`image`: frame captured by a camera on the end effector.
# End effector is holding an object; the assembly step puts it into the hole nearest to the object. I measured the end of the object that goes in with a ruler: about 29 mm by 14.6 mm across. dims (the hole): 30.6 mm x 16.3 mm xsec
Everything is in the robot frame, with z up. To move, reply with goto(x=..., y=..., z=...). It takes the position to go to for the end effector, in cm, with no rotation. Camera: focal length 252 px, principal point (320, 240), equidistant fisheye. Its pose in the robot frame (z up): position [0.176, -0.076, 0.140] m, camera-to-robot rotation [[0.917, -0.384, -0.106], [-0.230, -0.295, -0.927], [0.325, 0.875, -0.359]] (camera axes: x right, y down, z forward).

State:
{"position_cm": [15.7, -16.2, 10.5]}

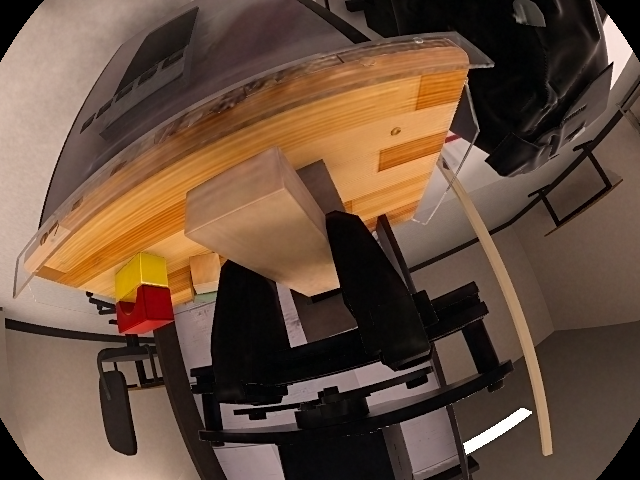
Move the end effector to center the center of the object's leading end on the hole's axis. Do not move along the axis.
goto(x=15.5, y=-16.2, z=10.7)
